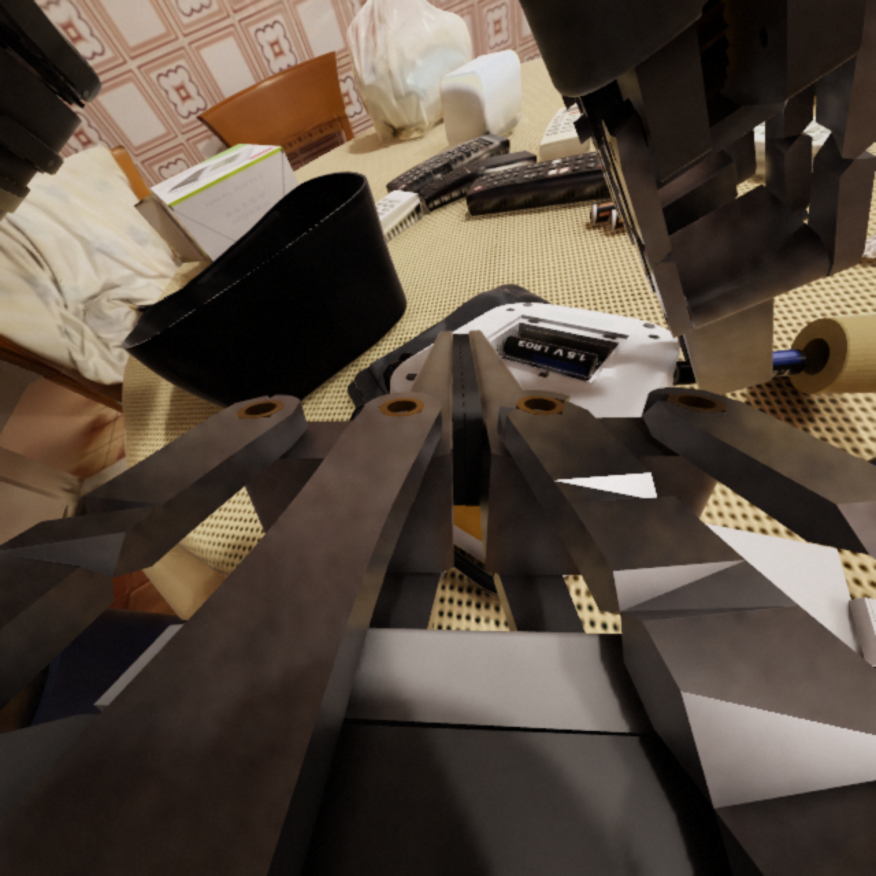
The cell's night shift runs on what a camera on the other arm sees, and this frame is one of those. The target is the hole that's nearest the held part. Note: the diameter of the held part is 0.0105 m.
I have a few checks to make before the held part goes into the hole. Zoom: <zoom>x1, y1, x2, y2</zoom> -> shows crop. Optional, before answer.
<zoom>736, 310, 876, 450</zoom>
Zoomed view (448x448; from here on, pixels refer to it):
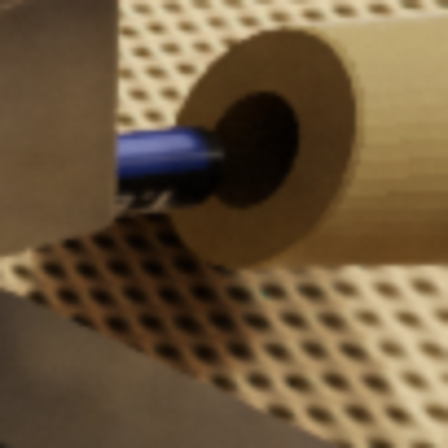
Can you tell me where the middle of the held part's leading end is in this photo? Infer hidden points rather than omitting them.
(194, 166)
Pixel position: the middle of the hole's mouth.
(249, 150)
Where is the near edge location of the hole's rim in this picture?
(298, 147)
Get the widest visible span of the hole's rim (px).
123
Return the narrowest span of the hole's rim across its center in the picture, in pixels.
87
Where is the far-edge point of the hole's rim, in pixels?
(206, 153)
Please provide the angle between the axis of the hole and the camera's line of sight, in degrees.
58.9
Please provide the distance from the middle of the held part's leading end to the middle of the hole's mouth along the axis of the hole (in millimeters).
4.1
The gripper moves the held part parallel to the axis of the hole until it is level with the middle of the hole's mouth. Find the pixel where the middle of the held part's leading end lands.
(236, 164)
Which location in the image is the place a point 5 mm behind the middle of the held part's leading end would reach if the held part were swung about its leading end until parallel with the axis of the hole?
(143, 169)
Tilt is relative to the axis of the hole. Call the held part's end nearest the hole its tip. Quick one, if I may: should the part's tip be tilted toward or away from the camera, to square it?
Toward
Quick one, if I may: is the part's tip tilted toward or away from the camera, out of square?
Away
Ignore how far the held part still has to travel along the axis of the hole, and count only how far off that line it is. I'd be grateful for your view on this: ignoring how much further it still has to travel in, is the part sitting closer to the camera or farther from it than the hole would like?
farther
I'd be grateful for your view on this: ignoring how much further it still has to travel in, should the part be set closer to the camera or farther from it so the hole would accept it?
closer
